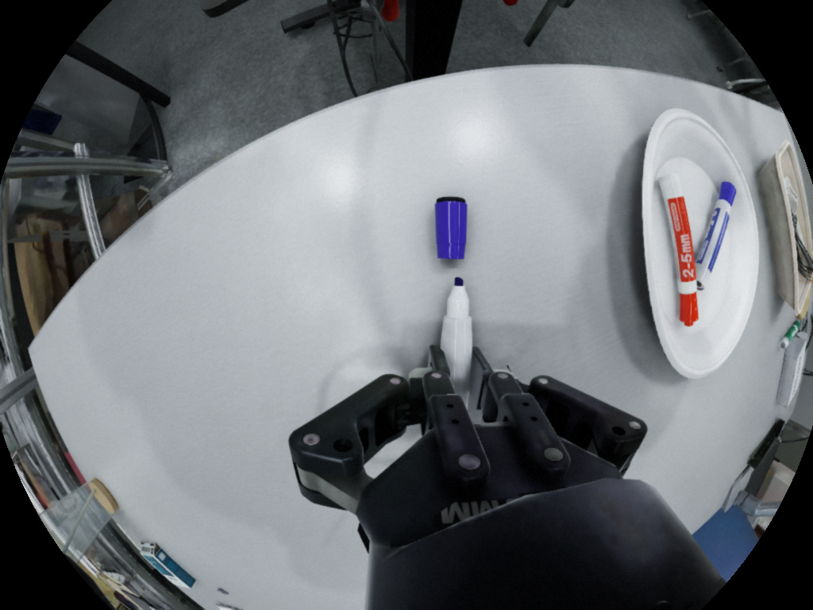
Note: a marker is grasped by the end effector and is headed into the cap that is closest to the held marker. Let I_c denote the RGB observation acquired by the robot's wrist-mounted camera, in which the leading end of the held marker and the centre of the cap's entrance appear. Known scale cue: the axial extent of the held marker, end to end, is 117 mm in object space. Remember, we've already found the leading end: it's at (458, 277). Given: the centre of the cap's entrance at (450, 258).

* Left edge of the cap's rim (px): (439, 258)
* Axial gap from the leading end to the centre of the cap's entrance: 9.7 mm
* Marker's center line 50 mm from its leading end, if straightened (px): (454, 365)
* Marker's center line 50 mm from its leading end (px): (454, 365)
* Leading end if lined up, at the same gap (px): (450, 276)
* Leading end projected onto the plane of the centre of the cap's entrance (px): (458, 259)
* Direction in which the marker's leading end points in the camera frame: [0.02, -0.99, -0.14]
